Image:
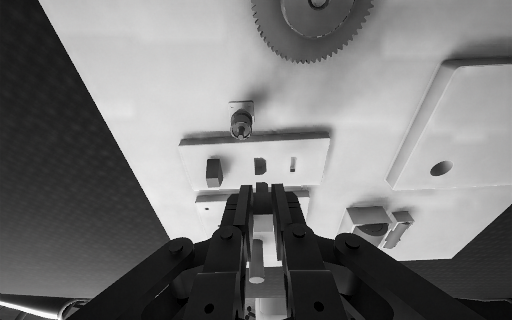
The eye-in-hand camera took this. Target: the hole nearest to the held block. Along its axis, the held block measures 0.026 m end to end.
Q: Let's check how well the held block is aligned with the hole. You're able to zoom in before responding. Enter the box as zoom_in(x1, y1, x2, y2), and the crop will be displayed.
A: zoom_in(190, 130, 320, 260)
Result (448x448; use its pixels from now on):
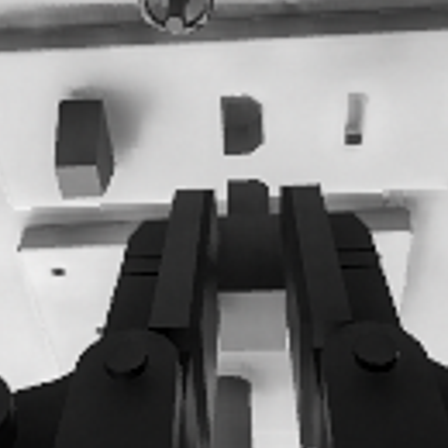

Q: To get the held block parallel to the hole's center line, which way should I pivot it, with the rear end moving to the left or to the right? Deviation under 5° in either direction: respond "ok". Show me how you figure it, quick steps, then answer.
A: Leading end at [248, 205]
20 mm back along its center line: [251, 292]
If it were straight, that would be at [254, 285]
The difference has a component of 2.9 px to the left
At about 5.47 px/mm, that's 2.9 / 5.47 = 0.5 mm
Its rear end leans asin(0.5 / 20) = 1° that way, so its leading end points to the right
Final answer: ok

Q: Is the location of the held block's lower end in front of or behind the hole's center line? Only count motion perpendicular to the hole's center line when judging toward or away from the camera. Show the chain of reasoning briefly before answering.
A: Leading end at [248, 205], hole at [243, 125]
Gap along the axis ≈ 29.9 mm
Pushed straight in, it lands at [242, 113]
Its miss has a component of 12.3 px toward the viewer
Scale that way ≈ 3.23 px/mm
Offset = 12.3 / 3.23 = 3.8 mm
Final answer: In front

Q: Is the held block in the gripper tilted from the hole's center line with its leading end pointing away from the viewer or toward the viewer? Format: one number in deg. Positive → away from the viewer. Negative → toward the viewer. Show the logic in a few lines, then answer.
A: If it were straight, the held block would be seen about 46° from end-on
It's seen about 52° from end-on
Its rear end leans 52 - 46 = 6° away from the viewer, so its leading end points toward the viewer
Final answer: -6

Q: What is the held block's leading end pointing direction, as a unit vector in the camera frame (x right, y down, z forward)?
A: [0.00, -0.70, 0.72]

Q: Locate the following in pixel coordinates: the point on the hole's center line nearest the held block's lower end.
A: [249, 218]
